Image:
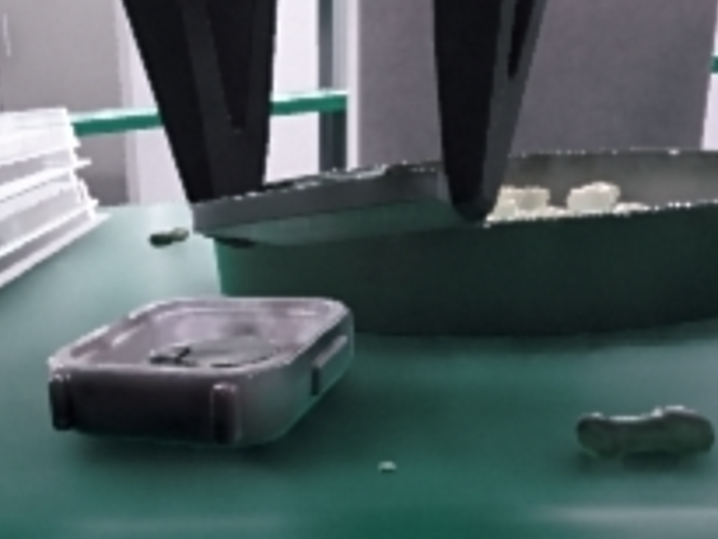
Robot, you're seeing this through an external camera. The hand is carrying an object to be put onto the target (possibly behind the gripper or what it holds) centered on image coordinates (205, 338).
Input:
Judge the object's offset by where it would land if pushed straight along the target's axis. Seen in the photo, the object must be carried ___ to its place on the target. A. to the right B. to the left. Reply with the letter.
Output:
B

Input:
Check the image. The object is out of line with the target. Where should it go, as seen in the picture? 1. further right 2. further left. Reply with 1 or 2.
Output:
2

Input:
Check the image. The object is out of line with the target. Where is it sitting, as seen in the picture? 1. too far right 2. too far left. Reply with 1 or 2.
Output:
1

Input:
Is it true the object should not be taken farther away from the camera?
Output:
No

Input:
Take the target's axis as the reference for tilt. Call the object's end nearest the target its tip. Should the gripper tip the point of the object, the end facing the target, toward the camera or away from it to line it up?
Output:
Away from it
